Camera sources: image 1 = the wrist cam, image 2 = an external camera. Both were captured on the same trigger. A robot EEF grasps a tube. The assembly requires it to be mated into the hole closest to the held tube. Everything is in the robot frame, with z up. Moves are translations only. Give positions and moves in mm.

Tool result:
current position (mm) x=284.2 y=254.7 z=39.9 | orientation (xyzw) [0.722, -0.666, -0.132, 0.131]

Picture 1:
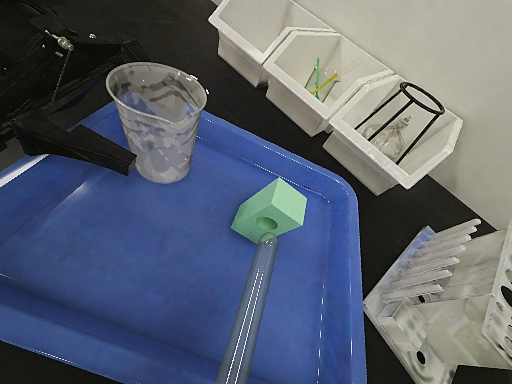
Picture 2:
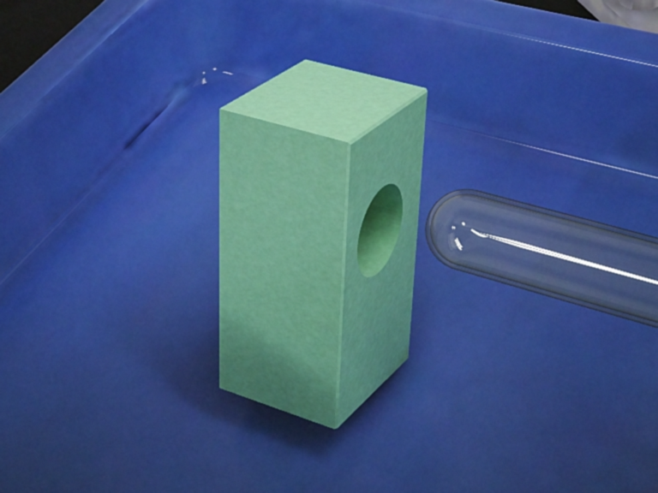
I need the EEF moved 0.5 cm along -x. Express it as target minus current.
x=-5.0 y=0.0 z=0.0
